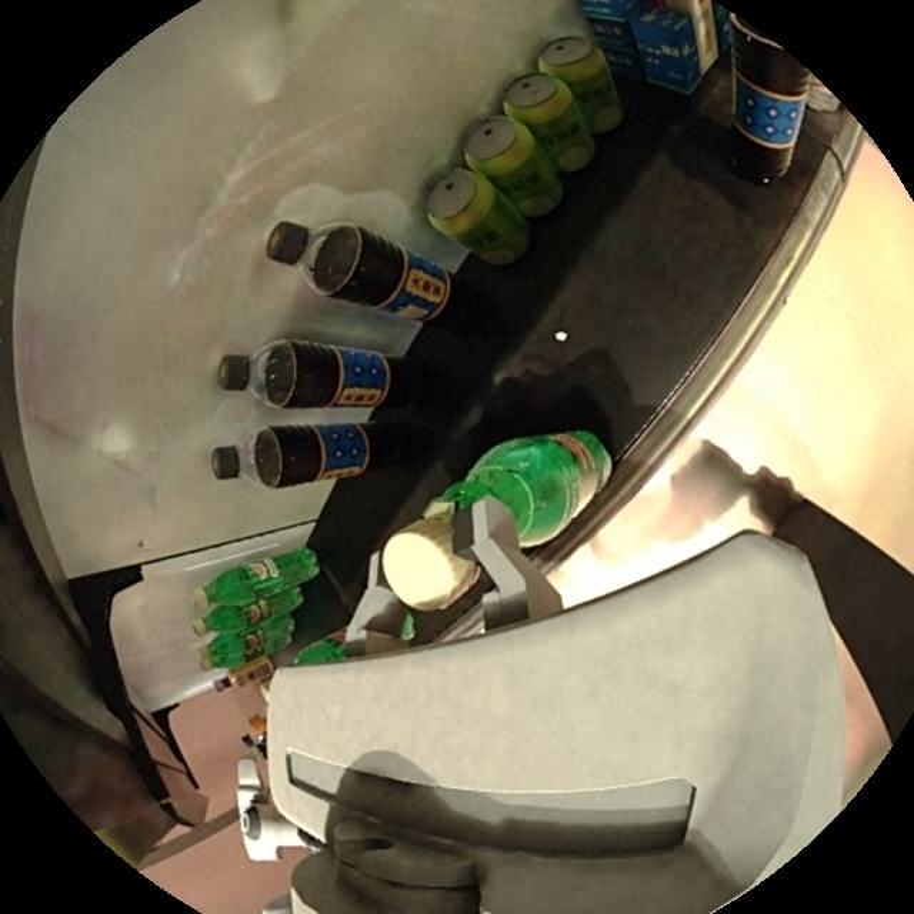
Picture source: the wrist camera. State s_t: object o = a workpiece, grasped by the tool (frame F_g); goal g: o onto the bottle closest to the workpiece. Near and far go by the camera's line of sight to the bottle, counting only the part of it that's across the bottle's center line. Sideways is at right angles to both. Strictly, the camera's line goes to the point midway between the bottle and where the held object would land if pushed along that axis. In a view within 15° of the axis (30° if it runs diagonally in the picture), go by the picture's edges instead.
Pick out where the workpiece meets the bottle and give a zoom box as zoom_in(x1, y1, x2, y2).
zoom_in(360, 460, 530, 630)
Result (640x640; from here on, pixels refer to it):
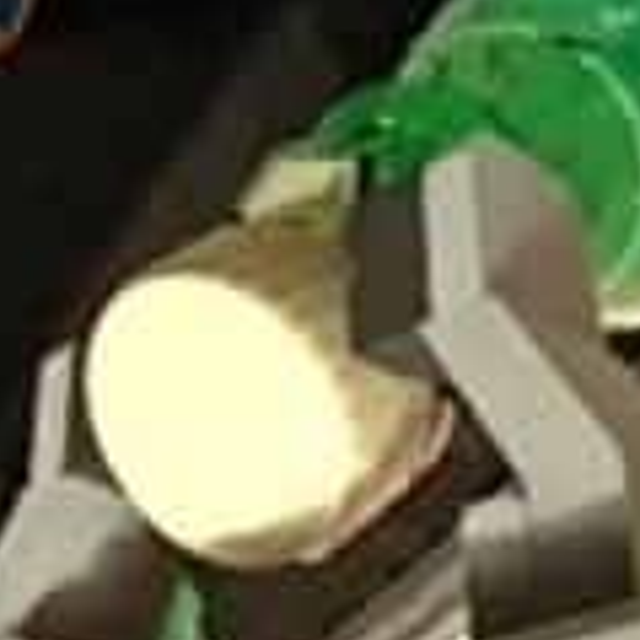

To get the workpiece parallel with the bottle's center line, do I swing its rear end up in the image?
yes

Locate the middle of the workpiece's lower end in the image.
[318, 355]

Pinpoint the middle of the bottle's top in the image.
[328, 259]

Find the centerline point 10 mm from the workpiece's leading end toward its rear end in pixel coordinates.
[261, 393]

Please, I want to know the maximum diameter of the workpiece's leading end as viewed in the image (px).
306

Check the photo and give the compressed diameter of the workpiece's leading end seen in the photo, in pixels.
237

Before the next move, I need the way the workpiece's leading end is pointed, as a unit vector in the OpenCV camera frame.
[0.50, -0.13, 0.86]

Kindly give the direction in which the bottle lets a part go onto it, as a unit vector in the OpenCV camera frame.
[0.54, -0.10, 0.83]

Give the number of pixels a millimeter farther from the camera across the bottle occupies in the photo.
7.5

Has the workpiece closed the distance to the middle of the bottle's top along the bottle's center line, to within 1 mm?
no

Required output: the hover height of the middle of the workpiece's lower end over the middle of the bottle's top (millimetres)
8.7

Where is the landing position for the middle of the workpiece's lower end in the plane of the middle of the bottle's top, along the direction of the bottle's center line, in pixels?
[366, 329]
